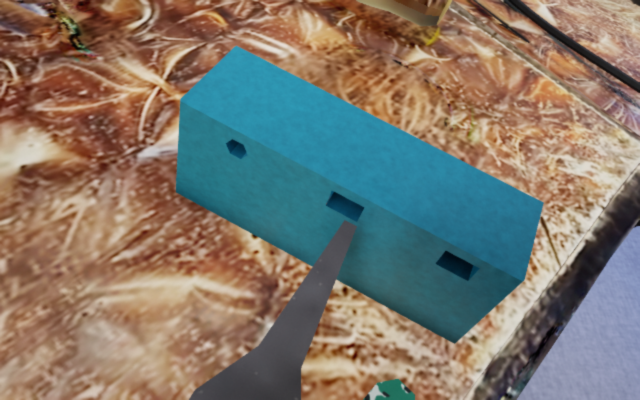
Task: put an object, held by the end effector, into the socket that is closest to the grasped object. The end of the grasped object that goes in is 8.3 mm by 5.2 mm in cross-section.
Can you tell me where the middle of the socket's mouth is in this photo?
[344, 206]
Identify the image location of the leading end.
[348, 228]
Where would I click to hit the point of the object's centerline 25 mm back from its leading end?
[315, 290]
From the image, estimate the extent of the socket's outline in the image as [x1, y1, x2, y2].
[325, 190, 364, 222]
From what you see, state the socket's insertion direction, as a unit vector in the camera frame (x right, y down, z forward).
[0.42, -0.66, 0.62]
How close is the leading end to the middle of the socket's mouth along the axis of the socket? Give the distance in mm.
7.0 mm
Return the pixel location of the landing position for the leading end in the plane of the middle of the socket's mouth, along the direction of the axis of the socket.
[357, 212]
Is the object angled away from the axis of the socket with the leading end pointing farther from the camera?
Yes
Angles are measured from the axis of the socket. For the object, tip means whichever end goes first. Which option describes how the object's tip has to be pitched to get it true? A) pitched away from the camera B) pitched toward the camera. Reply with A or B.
B
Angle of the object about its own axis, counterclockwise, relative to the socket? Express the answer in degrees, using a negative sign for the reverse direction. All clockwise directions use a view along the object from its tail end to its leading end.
1
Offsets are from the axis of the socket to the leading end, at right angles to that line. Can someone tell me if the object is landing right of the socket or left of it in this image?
It's landing right of it.
